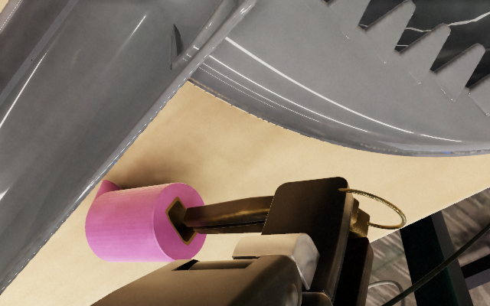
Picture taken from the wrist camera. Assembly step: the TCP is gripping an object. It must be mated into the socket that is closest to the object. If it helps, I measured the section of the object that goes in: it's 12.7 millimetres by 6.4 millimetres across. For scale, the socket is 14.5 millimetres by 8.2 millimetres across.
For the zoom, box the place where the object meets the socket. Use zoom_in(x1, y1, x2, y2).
zoom_in(150, 130, 300, 280)
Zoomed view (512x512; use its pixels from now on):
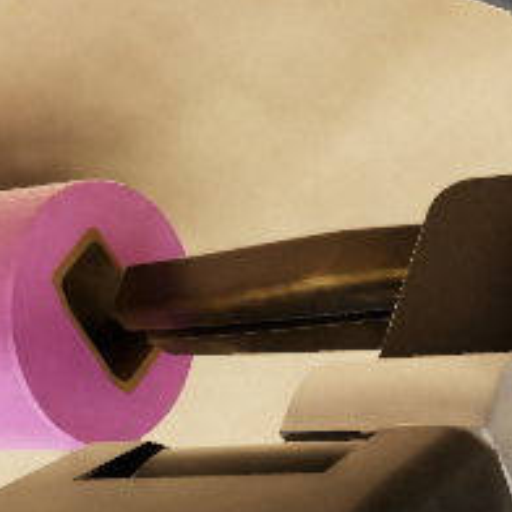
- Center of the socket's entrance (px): x=109, y=312
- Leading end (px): x=139, y=309
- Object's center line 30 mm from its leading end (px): x=367, y=298
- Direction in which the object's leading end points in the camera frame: [-0.79, 0.12, 0.60]
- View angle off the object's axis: 46°
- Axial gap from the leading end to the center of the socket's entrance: 0.0021 m
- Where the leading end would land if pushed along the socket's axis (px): x=125, y=310
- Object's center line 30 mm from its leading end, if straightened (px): x=368, y=293
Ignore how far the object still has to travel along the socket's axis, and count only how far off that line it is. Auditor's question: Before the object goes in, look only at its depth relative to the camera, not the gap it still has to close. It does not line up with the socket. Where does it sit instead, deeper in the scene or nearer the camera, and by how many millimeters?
Deeper in the scene, 2.3 mm
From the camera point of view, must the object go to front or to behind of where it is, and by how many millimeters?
To front, 2.3 mm
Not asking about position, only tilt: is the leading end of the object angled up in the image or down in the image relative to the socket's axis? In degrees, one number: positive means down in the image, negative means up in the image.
-1
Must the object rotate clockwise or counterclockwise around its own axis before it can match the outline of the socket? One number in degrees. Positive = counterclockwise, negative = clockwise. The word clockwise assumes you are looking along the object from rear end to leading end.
-19
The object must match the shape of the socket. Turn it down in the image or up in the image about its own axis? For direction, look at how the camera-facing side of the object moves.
Up
